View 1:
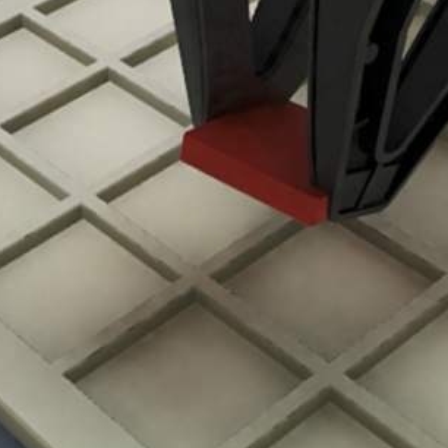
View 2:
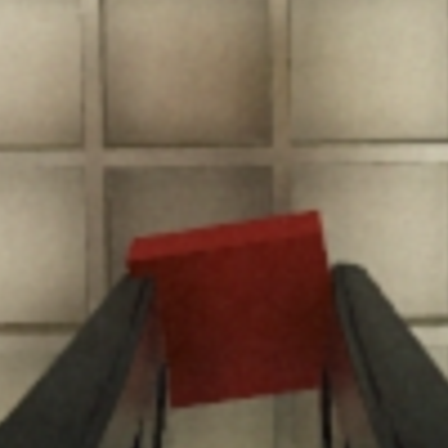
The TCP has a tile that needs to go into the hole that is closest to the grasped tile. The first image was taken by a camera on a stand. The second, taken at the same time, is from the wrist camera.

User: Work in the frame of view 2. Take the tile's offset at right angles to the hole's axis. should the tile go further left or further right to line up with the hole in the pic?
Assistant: further left
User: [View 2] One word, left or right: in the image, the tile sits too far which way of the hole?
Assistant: right
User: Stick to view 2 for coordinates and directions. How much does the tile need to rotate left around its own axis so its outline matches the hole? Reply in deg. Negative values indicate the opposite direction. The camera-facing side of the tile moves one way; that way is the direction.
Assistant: -10
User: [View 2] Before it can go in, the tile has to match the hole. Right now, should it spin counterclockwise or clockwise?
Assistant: clockwise
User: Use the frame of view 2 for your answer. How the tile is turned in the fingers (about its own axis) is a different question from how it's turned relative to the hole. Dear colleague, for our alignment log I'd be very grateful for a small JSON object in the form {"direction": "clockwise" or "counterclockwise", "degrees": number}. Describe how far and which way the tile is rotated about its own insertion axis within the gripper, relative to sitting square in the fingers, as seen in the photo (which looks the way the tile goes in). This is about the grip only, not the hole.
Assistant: {"direction": "counterclockwise", "degrees": 11}
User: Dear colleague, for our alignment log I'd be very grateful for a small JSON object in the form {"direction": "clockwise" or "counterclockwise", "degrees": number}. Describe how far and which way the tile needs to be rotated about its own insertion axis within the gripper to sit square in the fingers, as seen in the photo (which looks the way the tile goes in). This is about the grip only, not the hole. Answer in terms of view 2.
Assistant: {"direction": "clockwise", "degrees": 11}
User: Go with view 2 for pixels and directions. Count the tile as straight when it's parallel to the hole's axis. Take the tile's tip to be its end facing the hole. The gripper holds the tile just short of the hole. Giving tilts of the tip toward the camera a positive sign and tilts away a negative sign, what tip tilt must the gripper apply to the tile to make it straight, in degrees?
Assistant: -17°
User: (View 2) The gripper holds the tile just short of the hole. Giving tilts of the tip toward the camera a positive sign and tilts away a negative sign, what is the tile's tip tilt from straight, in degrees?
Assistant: +17°
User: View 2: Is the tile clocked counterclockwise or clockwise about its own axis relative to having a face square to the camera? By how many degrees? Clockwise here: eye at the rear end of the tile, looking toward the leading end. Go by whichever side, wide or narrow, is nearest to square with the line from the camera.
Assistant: Counterclockwise, 11 degrees
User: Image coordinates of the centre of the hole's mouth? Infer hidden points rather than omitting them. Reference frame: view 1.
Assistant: (326, 275)
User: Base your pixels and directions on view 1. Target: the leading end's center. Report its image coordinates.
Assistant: (289, 170)
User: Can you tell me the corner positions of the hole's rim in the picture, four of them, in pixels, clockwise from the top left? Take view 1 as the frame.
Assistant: (209, 276), (324, 199), (446, 273), (328, 362)
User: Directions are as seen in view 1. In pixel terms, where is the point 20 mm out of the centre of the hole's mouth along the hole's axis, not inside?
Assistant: (326, 177)
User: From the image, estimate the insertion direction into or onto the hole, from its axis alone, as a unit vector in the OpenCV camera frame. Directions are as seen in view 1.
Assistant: [0.08, 0.75, 0.66]
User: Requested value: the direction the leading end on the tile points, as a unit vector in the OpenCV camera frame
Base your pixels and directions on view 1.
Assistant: [-0.15, 0.85, 0.50]
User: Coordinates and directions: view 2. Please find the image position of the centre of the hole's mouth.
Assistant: (189, 249)
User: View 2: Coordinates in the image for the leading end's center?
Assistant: (241, 298)
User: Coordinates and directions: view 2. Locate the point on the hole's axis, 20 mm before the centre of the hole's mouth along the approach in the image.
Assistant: (176, 307)
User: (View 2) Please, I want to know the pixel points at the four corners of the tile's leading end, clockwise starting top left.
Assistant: (129, 236), (319, 207), (345, 356), (170, 381)
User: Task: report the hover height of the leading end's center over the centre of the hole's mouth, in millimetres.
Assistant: 16.3 mm
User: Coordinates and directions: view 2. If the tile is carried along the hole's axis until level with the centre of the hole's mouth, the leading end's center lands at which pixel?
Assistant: (242, 252)
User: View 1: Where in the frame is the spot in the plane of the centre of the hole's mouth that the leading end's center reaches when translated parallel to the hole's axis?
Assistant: (291, 248)
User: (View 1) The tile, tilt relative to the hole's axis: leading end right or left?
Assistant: Left
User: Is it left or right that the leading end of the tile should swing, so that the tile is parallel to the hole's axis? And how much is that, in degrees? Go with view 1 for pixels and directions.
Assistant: Right, 12 degrees
